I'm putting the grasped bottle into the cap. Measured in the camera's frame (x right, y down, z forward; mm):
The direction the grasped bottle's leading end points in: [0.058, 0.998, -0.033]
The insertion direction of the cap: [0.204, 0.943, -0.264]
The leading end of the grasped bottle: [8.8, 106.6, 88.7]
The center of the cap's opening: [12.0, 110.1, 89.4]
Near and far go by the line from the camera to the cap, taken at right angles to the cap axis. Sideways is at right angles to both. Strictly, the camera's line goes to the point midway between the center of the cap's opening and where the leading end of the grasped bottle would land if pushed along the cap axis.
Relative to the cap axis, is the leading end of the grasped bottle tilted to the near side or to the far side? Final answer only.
Far side
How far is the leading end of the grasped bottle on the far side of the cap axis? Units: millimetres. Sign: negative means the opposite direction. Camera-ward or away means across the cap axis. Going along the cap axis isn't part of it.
-1.5
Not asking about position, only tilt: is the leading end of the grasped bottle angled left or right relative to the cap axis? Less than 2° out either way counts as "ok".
Left
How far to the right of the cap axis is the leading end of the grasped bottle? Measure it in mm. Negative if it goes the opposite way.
-2.5
